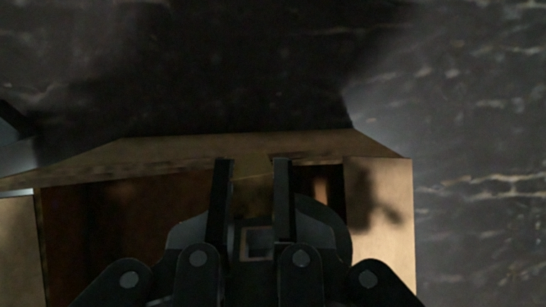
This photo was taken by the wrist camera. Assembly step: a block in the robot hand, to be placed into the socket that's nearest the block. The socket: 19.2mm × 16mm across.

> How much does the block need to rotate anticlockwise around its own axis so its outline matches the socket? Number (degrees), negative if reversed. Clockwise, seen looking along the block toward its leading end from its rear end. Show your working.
Across its leading end, its midline runs from (227, 208) to (271, 202)
Matched to the socket, that would run from (227, 204) to (272, 206)
So it's rolled about 14° anticlockwise
Final answer: -14

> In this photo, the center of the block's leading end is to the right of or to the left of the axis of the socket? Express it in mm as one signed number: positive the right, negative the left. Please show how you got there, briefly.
Leading end at (249, 205), socket at (268, 242)
Gap along the axis ≈ 20.6 mm
Pushed straight in, it lands at (254, 242)
Its miss has a component of 14.0 px to the left
Scale that way ≈ 2.38 px/mm
Offset = 14.0 / 2.38 = 5.9 mm
Final answer: -5.9

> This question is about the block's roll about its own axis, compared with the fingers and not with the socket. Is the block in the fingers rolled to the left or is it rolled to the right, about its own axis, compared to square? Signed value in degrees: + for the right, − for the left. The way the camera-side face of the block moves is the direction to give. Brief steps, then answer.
Across its leading end, its midline runs from (227, 208) to (271, 202)
Square in the fingers, that would run from (227, 204) to (272, 206)
So it's rolled about 14° to the right
Final answer: 14
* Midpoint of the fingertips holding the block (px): (254, 174)
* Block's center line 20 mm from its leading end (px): (251, 163)
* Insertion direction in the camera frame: [0.06, 0.83, 0.55]
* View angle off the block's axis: 49°
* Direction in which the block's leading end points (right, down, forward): [-0.06, 0.83, 0.55]
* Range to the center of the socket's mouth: 16.9 cm
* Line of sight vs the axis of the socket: 44°
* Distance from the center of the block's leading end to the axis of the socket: 5.9 mm
